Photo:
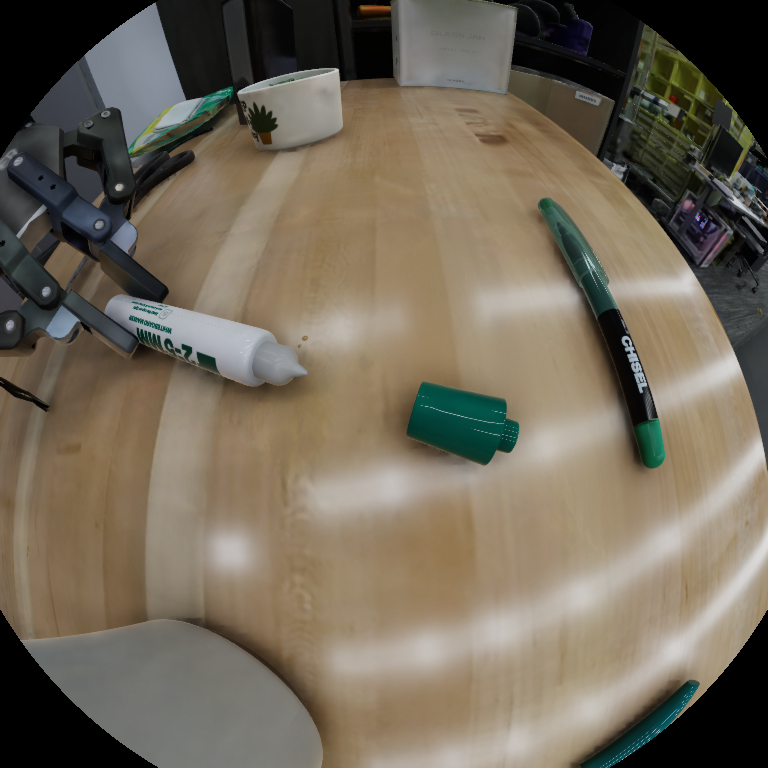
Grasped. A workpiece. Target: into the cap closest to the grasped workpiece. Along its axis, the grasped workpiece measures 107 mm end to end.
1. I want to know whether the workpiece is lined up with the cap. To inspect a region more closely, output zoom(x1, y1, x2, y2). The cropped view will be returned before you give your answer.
zoom(140, 230, 470, 560)
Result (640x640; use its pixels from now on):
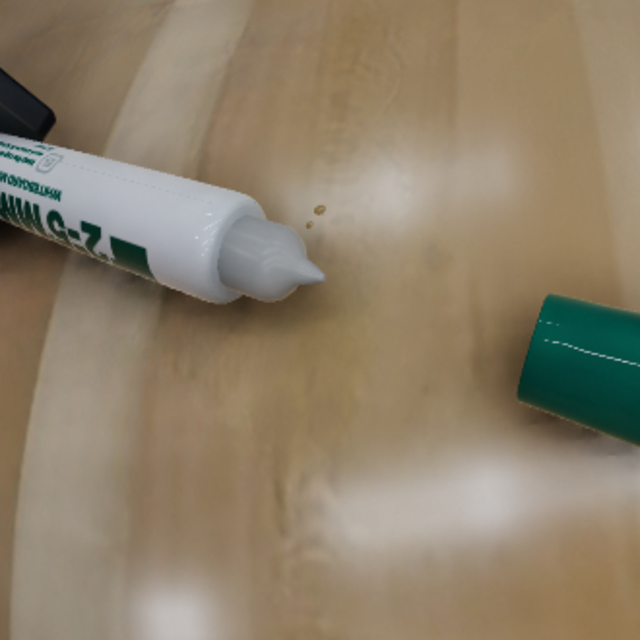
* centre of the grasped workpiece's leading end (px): [324, 278]
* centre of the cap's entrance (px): [532, 346]
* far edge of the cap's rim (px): [535, 347]
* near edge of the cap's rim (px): [529, 345]
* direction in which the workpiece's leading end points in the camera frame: [0.95, 0.28, -0.17]
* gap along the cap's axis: 31.0 mm

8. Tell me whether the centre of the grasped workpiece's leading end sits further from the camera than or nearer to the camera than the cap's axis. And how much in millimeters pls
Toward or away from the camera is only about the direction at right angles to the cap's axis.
Unclear from this view: probably between 9.0 mm nearer and 11.0 mm further. I'd look again from closer, or from another side.
